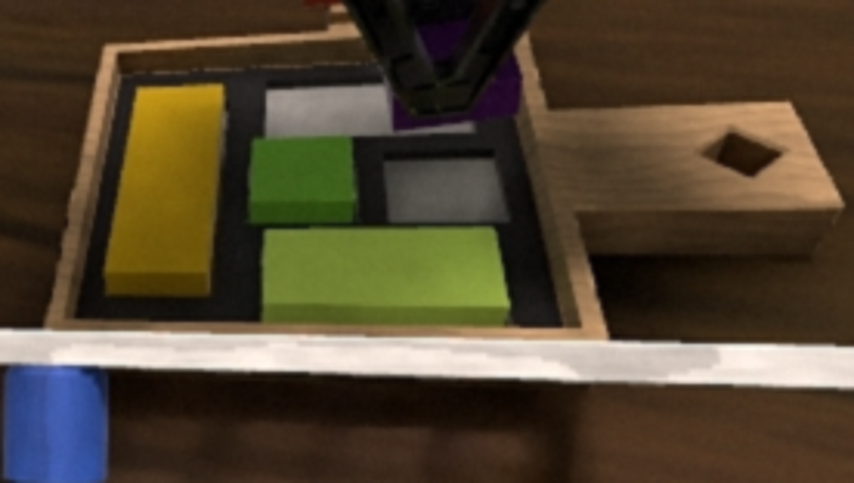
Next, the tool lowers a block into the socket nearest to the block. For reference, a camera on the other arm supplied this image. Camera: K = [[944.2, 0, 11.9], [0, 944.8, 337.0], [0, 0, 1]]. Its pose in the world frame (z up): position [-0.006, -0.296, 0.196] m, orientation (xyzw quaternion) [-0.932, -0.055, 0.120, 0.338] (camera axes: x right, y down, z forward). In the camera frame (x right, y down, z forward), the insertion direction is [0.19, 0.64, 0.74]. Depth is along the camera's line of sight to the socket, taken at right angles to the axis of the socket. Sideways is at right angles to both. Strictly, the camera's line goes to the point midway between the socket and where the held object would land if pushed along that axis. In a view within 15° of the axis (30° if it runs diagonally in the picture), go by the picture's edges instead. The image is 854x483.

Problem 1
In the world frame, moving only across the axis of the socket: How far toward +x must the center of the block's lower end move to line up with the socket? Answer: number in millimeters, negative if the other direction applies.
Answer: 4.8

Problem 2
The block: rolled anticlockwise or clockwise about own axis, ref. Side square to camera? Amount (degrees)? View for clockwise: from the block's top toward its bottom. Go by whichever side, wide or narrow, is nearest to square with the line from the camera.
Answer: 9° anticlockwise

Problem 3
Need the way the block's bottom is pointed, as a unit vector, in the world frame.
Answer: [0.11, 0.01, -0.99]

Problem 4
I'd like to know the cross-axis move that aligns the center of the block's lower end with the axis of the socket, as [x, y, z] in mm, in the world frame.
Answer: [4.8, 5.8, 0.0]

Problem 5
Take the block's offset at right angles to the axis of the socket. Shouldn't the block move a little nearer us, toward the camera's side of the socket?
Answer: No

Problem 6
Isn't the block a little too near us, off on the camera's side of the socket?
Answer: Yes

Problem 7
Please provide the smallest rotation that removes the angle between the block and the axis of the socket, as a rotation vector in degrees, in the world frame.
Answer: [0, 6, 0]

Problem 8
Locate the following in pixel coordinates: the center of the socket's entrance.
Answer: (443, 184)

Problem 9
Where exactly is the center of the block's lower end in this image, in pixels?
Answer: (446, 90)

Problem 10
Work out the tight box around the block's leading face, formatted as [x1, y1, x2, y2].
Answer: [381, 48, 519, 134]

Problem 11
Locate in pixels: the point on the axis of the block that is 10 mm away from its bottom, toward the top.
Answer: (447, 55)

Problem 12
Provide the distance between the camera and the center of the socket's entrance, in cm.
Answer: 28.7 cm

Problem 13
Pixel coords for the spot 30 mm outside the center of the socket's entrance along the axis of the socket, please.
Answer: (461, 93)

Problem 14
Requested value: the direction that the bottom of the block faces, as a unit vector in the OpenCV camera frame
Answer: [0.29, 0.64, 0.72]

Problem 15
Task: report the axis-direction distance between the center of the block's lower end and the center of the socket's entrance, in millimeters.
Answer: 35.2

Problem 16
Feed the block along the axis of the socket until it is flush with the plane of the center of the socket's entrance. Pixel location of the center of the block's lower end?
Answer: (426, 199)
